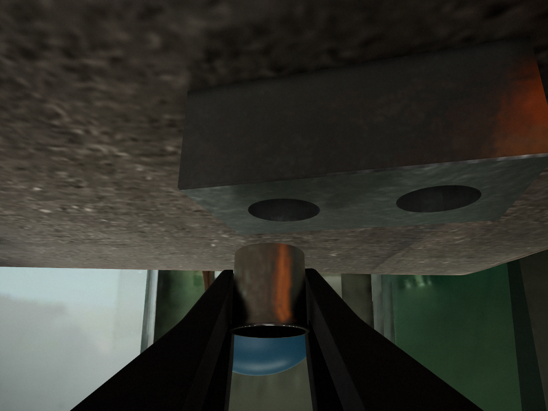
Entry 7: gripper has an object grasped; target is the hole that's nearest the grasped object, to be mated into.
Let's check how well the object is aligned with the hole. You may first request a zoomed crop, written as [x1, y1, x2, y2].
[150, 180, 360, 390]
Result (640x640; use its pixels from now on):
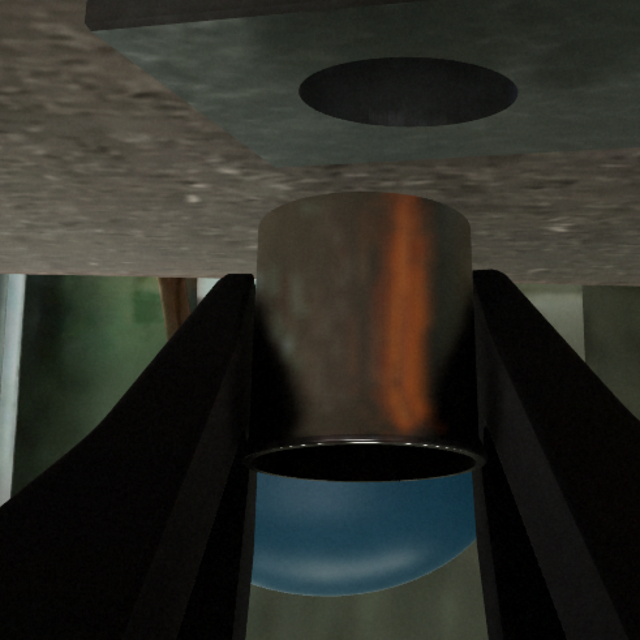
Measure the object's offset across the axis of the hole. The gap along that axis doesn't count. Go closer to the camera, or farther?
Farther.
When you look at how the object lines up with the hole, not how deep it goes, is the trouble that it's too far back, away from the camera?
No
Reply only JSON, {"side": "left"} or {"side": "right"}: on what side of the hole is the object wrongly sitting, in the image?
{"side": "left"}
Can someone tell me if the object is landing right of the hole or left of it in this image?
It's landing left of it.
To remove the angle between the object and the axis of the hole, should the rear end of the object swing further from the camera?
yes
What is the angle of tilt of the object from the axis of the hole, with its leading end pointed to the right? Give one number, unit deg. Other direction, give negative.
-1
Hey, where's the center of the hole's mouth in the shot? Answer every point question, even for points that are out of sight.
(408, 95)
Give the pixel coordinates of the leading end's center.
(364, 229)
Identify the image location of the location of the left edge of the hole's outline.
(298, 93)
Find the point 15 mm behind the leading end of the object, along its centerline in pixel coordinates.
(364, 397)
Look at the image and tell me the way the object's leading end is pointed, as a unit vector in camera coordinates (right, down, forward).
[0.00, -0.89, 0.45]
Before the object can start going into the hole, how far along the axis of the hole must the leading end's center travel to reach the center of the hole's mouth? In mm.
13.8 mm
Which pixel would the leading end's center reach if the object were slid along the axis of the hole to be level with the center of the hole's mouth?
(367, 84)
